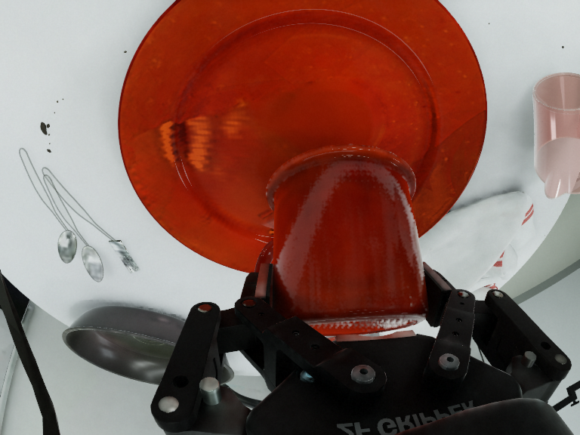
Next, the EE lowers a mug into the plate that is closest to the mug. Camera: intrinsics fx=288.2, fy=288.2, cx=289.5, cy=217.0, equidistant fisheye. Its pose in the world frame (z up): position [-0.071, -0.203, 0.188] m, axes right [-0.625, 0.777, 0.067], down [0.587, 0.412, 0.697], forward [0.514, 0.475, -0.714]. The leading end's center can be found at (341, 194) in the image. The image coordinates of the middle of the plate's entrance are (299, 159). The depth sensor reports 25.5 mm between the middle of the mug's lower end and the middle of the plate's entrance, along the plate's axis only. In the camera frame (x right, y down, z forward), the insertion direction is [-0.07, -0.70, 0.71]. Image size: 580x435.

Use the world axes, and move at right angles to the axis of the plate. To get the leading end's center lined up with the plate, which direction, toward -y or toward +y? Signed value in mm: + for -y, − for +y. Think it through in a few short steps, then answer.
Move to the right ≈ -20.6 mm, along [-0.81, 0.59, 0.00]
Move further from the camera ≈ -15.6 mm, along [0.59, 0.81, 0.00]
y: -20.6 × 0.59 + -15.6 × 0.81 = -24.8 mm
Answer: 24.8
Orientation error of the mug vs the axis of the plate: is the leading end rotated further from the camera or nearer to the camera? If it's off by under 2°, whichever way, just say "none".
nearer
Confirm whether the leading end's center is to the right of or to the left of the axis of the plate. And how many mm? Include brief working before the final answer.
Leading end at (341, 194), plate at (299, 159)
Gap along the axis ≈ 25.5 mm
Pushed straight in, it lands at (334, 170)
Its miss has a component of 31.0 px to the right
Scale that way ≈ 1.5 px/mm
Offset = 31.0 / 1.5 = 20.7 mm
Answer: right, 20.7 mm
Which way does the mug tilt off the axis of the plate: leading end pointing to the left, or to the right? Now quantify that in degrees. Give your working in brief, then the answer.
Leading end at (341, 194)
50 mm back along its center line: (348, 272)
If it were straight, that would be at (360, 258)
The difference has a component of 14.2 px to the left
At about 1.93 px/mm, that's 14.2 / 1.93 = 7.4 mm
Its back end leans asin(7.4 / 50) = 9° that way, so its leading end points to the right
Answer: right, 9°
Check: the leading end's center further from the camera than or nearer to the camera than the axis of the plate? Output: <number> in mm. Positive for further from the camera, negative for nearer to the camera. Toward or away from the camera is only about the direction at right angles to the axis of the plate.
15.6
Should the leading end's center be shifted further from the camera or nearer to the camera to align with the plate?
nearer
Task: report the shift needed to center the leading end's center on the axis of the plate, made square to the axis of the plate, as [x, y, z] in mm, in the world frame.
[7.5, -24.8, 0.0]
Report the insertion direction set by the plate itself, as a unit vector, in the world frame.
[0.00, 0.00, -1.00]
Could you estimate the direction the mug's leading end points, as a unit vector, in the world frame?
[-0.28, -0.13, -0.95]
